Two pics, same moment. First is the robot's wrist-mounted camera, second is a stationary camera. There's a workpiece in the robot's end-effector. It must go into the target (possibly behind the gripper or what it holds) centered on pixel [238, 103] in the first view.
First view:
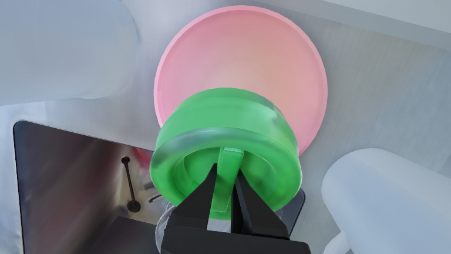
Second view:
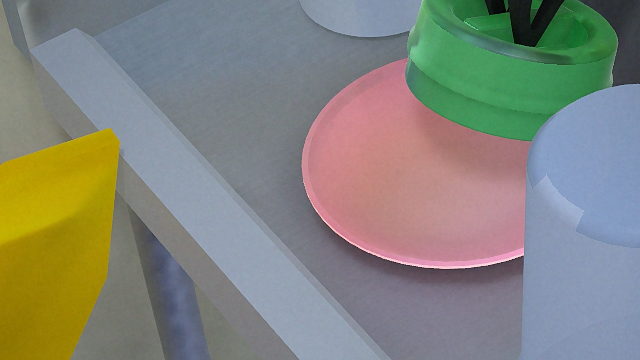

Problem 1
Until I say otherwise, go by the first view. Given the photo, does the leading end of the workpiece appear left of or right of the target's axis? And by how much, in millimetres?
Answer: 11 mm left

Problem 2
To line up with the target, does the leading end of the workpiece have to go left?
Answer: No

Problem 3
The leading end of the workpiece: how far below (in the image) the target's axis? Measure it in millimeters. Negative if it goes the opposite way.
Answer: 34

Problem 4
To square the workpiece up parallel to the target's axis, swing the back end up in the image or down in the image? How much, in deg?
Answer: 23 degrees up
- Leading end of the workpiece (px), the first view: (227, 140)
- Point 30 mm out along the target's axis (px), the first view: (238, 108)
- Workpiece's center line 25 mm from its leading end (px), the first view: (226, 159)
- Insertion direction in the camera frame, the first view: [0.06, -0.28, 0.96]
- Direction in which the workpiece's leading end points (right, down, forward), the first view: [0.06, -0.64, 0.77]
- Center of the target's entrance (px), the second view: (455, 152)
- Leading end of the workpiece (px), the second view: (501, 94)
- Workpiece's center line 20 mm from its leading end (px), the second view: (508, 66)
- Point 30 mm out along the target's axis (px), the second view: (452, 117)
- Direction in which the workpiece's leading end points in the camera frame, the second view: [-0.18, 0.87, 0.46]
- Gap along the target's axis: 30 mm
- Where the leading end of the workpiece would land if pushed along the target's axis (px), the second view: (502, 129)
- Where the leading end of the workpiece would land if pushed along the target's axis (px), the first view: (228, 132)
